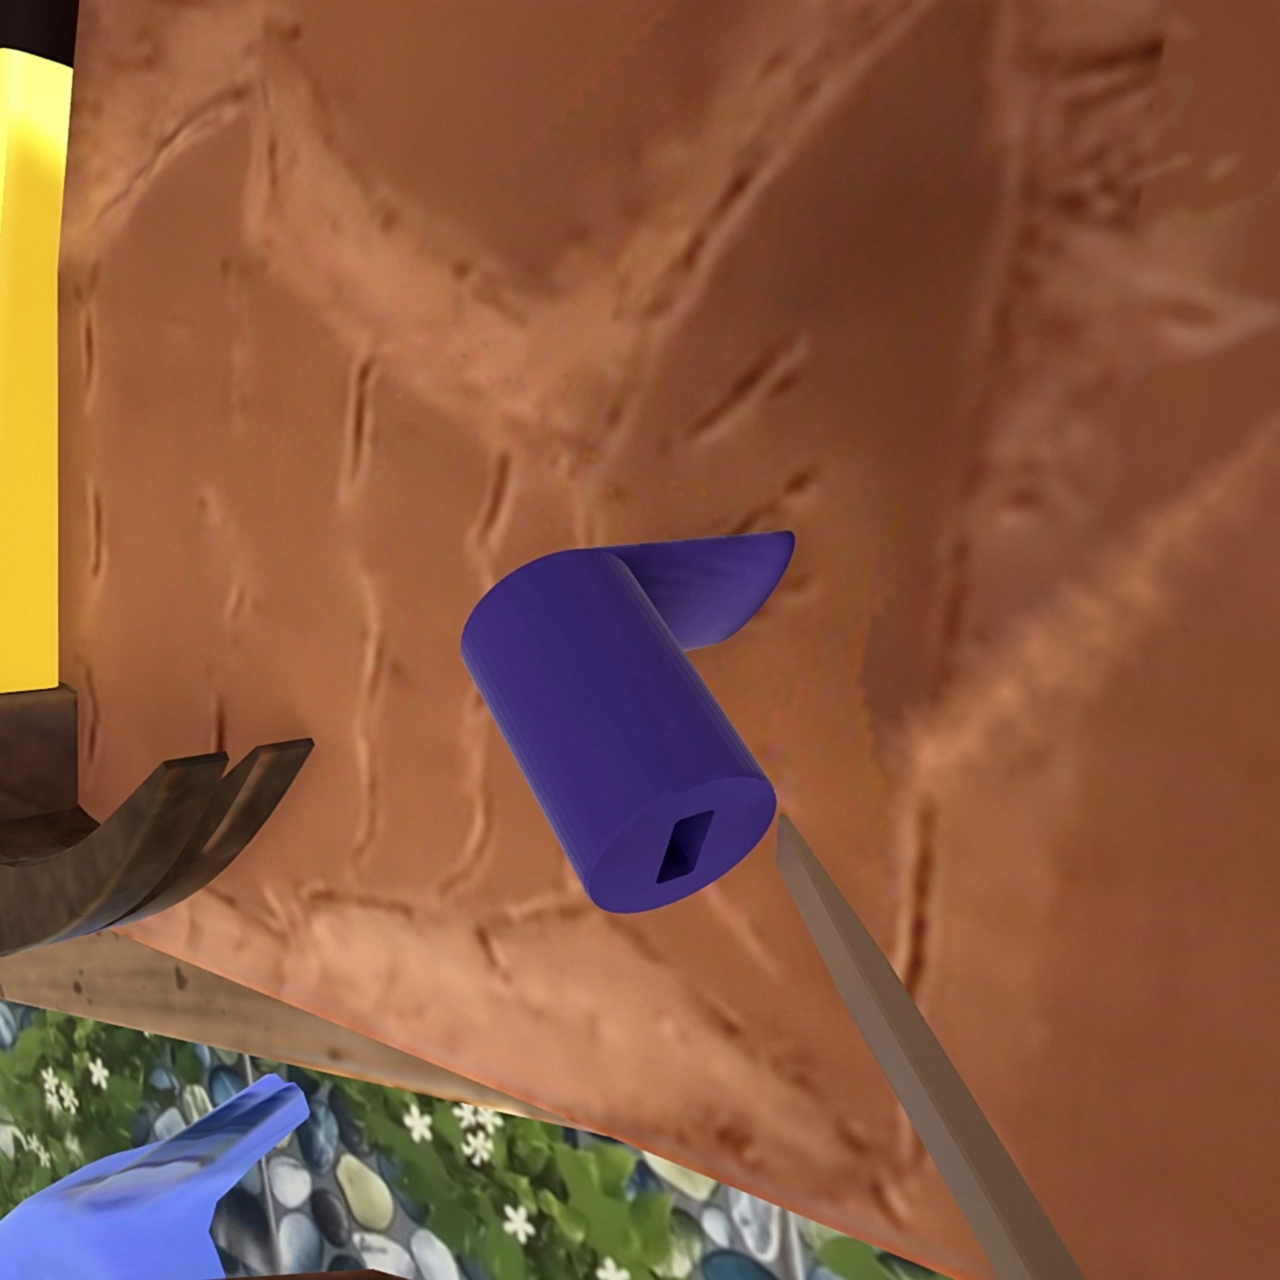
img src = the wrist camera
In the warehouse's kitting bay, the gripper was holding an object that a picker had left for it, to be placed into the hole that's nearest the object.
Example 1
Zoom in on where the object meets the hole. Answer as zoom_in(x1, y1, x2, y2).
zoom_in(510, 660, 1010, 1160)
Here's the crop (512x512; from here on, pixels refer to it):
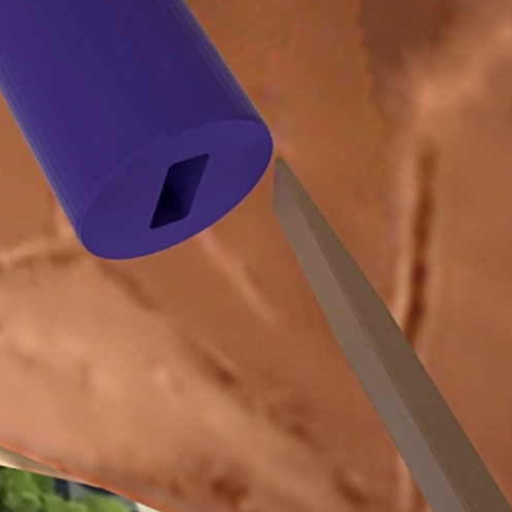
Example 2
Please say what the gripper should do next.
Tilt the object's rear end 2° to the right and 4° further from the camera, pivoting on its leading end. Twist it 13° clockwise, as seen from its rear end. Move the object 7 mm to the left and 3 mm nearer to the camera. Then guide it straight in.
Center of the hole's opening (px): [178, 192]
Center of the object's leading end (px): [277, 183]
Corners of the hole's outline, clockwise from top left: [169, 164], [210, 151], [187, 217], [148, 230]
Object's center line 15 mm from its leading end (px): [367, 335]
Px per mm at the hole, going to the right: 12.3
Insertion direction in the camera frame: [-0.45, -0.69, 0.57]
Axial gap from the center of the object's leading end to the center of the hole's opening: 3 mm
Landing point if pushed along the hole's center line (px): [261, 159]
